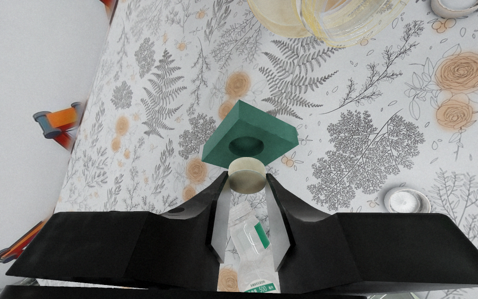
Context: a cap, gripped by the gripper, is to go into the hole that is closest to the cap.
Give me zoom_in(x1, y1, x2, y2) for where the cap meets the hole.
zoom_in(200, 100, 300, 200)
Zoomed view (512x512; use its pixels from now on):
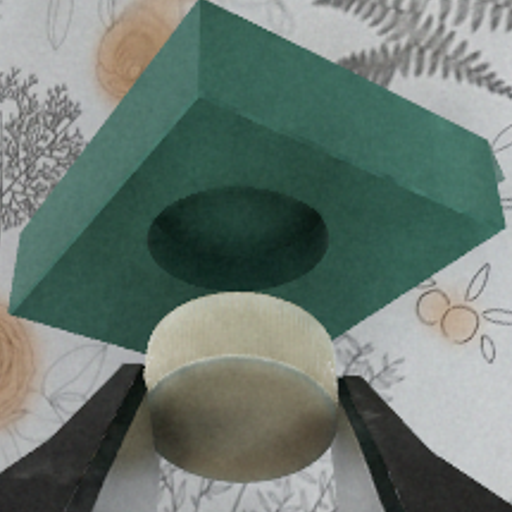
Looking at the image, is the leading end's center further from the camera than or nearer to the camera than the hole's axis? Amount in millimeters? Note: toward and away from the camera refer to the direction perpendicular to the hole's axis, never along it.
further, 4.2 mm
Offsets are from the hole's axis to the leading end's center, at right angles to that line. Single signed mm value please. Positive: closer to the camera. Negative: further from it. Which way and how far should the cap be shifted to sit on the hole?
4.2
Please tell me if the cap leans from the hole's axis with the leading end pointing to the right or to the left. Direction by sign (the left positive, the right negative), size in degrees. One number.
-1
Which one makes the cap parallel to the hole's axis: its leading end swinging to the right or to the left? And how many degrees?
left, 1°
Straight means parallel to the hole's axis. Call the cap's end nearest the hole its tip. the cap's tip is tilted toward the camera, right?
no
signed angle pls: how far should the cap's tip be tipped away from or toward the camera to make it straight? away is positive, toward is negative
-16°
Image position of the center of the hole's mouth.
[237, 243]
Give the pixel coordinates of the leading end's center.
[240, 360]
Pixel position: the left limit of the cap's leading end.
[147, 358]
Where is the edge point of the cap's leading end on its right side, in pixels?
[334, 361]
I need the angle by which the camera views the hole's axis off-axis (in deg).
55°
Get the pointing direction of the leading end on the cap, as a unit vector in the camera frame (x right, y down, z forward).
[0.05, -0.65, 0.76]
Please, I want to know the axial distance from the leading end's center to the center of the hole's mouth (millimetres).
20.1 mm
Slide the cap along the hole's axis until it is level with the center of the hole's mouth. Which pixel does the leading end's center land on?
[239, 257]
